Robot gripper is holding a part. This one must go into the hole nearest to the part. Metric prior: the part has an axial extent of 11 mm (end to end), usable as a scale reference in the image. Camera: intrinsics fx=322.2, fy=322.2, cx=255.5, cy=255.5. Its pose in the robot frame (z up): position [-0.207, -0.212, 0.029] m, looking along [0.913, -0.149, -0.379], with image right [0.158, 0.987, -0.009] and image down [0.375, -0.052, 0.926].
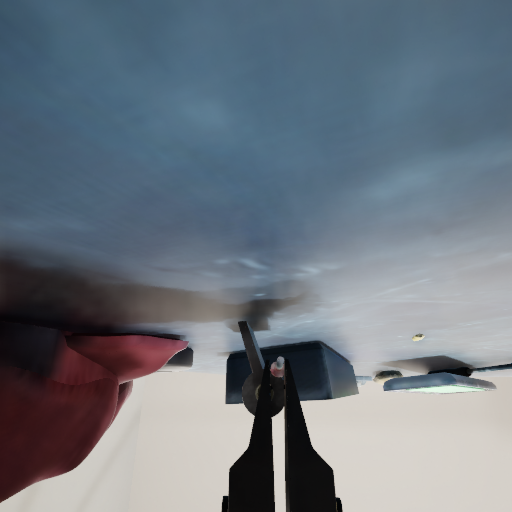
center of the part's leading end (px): (277, 370)
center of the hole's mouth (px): (264, 393)
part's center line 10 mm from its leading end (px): (280, 360)
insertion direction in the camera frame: [0.10, 0.38, 0.92]
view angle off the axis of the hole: 4°
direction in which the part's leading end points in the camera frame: [-0.04, 0.64, 0.77]
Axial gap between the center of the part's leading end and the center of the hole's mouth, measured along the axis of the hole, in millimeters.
Can't tell exactly from nearly end-on: roughly 0 to 7 mm. A look from the side would settle it.
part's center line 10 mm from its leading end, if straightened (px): (276, 369)
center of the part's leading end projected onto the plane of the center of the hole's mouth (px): (278, 371)
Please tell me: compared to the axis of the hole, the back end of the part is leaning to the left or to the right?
right
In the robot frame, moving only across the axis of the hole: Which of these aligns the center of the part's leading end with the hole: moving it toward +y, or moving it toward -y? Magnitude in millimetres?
5.4 mm -y
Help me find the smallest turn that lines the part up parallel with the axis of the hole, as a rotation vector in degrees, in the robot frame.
[1, 18, 8]
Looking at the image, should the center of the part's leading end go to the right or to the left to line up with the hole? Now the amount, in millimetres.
5.4 mm left
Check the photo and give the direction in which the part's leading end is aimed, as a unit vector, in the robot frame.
[0.93, -0.19, 0.30]
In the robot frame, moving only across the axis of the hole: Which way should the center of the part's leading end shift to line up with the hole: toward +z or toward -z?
+z
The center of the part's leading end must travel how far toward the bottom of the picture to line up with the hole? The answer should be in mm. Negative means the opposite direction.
+7.8
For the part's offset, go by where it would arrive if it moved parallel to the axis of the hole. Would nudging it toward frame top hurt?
Yes
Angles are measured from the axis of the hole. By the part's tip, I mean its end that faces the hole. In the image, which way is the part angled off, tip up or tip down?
Tip down
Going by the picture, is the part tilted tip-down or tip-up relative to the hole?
tip-down
